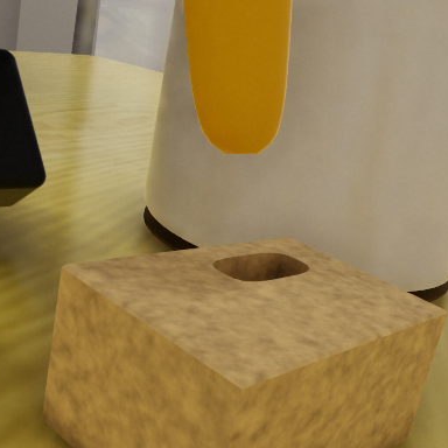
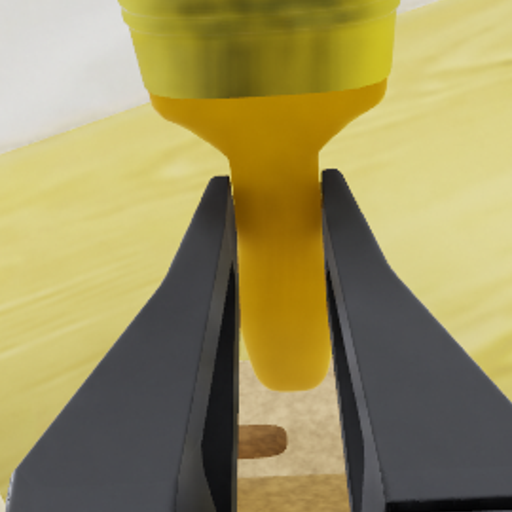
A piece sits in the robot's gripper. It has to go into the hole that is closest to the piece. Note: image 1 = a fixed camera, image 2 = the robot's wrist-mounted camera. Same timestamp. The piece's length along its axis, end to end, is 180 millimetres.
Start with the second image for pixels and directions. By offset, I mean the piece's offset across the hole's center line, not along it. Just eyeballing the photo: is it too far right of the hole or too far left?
It's too far right.
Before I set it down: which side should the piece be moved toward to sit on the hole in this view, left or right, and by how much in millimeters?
Left, 14.0 millimeters
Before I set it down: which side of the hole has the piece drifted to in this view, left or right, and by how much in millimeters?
Right, 14.0 millimeters
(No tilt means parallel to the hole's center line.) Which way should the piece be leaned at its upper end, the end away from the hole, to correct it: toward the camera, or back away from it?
Back away from it
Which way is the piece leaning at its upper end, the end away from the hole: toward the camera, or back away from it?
Toward the camera
